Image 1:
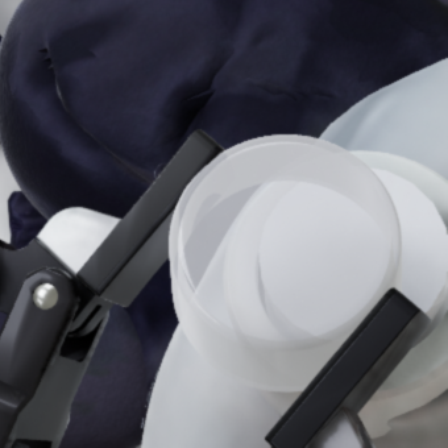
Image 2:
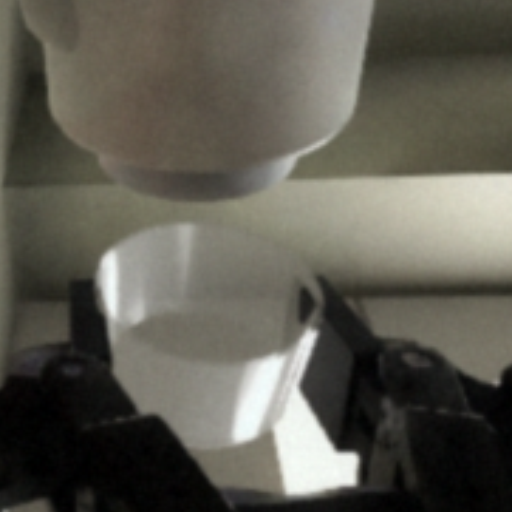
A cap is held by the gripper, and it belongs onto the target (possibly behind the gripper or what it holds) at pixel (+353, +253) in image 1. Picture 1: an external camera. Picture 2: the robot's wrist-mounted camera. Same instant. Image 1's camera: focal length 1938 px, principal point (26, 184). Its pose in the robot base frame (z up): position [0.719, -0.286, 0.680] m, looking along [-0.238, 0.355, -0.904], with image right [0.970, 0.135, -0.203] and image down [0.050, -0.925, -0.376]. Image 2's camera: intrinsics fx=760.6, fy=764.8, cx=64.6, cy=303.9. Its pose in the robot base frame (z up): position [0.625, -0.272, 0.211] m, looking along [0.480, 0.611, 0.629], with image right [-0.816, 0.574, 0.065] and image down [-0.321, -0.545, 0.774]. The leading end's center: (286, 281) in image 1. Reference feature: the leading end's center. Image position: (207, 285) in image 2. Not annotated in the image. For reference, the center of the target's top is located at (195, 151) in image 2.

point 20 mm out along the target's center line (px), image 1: (348, 219)
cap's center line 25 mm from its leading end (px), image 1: (283, 240)
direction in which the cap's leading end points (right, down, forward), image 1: [0.14, 0.36, 0.92]
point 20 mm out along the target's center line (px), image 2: (191, 232)
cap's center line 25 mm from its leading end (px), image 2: (194, 371)
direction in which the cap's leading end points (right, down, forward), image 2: [0.00, -0.76, -0.65]
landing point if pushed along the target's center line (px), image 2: (213, 197)
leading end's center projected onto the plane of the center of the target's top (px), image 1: (294, 314)

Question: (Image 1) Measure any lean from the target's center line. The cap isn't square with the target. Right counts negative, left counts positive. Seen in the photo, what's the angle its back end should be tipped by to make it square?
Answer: 3.4°

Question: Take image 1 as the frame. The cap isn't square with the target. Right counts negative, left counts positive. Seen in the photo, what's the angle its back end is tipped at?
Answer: -3.4°

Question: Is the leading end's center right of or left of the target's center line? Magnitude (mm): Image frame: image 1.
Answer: left, 15 mm

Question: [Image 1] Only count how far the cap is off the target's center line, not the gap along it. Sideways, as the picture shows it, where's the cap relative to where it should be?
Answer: Too far left

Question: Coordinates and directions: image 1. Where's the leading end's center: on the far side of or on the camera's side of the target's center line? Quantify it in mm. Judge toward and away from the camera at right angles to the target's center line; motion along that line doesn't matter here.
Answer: camera's side, 11 mm

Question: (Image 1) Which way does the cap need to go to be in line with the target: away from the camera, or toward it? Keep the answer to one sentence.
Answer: It needs to go away from the camera.
